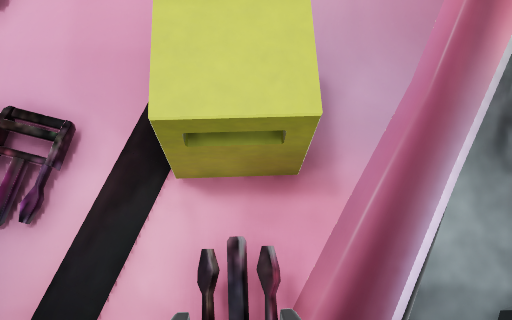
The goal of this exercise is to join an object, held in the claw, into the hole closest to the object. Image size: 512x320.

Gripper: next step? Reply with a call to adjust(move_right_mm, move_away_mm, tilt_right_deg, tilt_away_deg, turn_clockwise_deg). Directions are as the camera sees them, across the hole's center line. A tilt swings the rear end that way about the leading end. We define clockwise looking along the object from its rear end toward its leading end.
adjust(0.3, -7.7, 0, -7, 27)
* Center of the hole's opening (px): (234, 138)
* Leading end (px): (236, 236)
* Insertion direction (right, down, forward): [-0.05, -0.94, 0.34]
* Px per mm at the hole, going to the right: 4.1
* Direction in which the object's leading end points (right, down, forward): [-0.04, -0.98, 0.22]
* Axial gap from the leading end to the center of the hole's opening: 23 mm
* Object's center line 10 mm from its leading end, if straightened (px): (237, 278)
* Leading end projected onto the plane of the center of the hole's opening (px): (233, 150)
